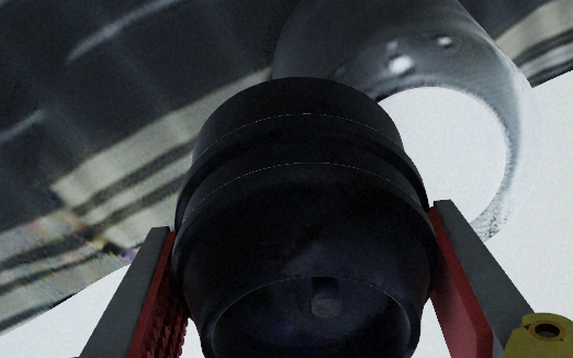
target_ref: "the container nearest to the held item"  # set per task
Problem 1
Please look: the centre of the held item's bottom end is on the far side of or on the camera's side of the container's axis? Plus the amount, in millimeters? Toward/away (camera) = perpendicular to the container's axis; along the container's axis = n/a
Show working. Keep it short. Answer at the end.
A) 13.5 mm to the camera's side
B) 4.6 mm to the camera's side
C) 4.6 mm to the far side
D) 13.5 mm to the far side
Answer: Leading end at [299, 169], container at [422, 168]
Gap along the axis ≈ 9.4 mm
Pushed straight on, it lands at [298, 155]
Its miss has a component of 41.4 px towards the camera
Scale that way ≈ 3.07 px/mm
Offset = 41.4 / 3.07 = 13.5 mm
Answer: A
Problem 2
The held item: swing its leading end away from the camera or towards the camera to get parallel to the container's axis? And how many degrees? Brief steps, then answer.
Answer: If it were straight, the held item would be seen about 26° from end-on
It's seen about 39° from end-on
Its tail end leans 39 - 26 = 13° away from the camera, so its leading end points towards the camera
Answer: Away, 13 deg
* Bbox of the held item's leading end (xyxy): [191, 75, 404, 244]
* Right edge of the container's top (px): [532, 143]
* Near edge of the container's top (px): [404, 61]
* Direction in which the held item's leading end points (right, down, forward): [-0.07, -0.73, 0.68]
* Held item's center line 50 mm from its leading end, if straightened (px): [303, 268]
